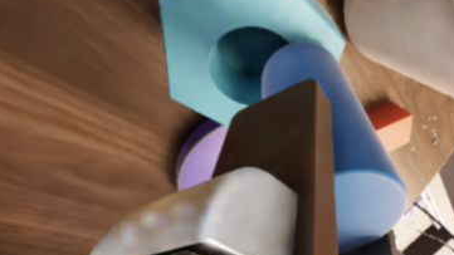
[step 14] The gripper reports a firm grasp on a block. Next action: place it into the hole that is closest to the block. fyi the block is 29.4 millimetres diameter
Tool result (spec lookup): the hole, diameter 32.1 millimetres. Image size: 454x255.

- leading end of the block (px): (302, 80)
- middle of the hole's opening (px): (256, 71)
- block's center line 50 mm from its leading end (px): (330, 185)
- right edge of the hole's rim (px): (299, 67)
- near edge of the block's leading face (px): (300, 41)
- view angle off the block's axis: 29 deg
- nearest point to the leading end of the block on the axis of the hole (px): (255, 76)
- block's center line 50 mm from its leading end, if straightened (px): (327, 194)
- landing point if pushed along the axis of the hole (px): (301, 75)

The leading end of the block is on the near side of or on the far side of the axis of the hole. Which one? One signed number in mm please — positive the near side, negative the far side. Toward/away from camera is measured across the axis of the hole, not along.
-3.4

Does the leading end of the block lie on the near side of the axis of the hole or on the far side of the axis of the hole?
far side

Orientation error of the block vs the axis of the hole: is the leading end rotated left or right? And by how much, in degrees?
left, 1 deg

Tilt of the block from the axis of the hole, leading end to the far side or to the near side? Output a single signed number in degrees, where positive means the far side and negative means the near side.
+4

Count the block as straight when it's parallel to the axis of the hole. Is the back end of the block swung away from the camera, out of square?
No
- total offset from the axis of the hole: 16.8 mm
